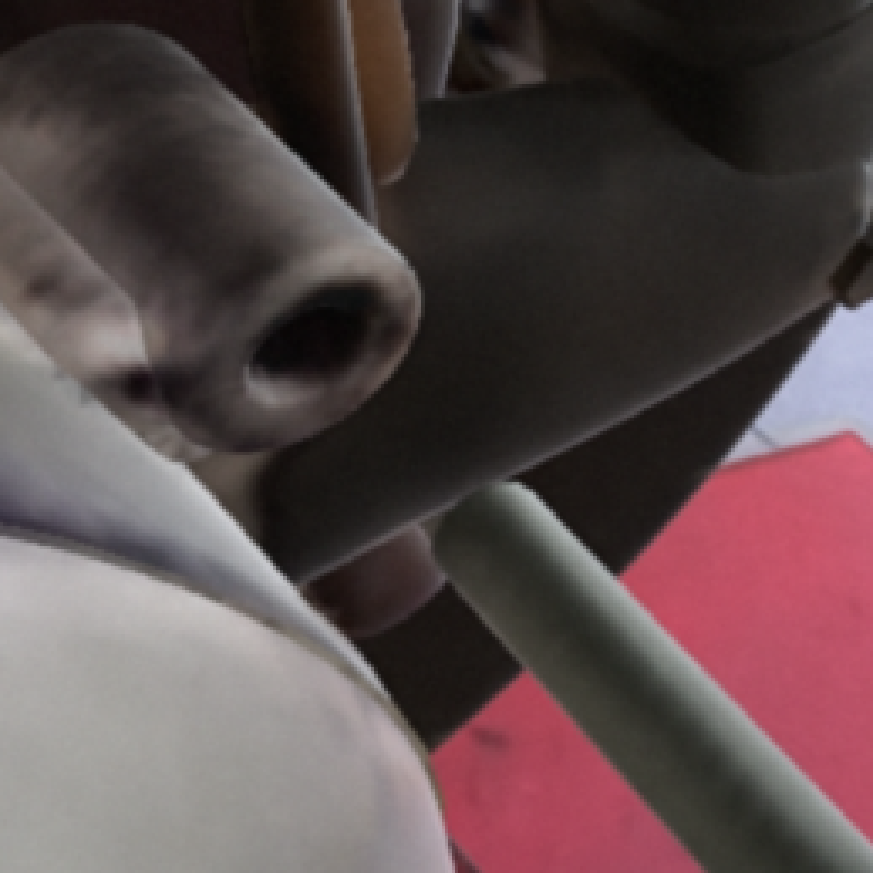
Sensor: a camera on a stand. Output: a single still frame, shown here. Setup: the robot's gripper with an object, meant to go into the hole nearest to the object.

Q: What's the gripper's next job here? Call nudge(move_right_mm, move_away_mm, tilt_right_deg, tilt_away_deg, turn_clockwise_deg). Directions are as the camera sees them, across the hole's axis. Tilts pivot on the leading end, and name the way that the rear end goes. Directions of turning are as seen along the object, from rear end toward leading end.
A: nudge(-0.2, 0.2, 2, 7, 0)
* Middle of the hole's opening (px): (307, 355)
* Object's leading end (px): (478, 521)
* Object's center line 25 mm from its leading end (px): (768, 836)
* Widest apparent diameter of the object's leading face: 118 px
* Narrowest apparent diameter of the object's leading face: 67 px
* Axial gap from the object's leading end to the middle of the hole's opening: 16.0 mm
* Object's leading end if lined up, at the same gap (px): (475, 525)
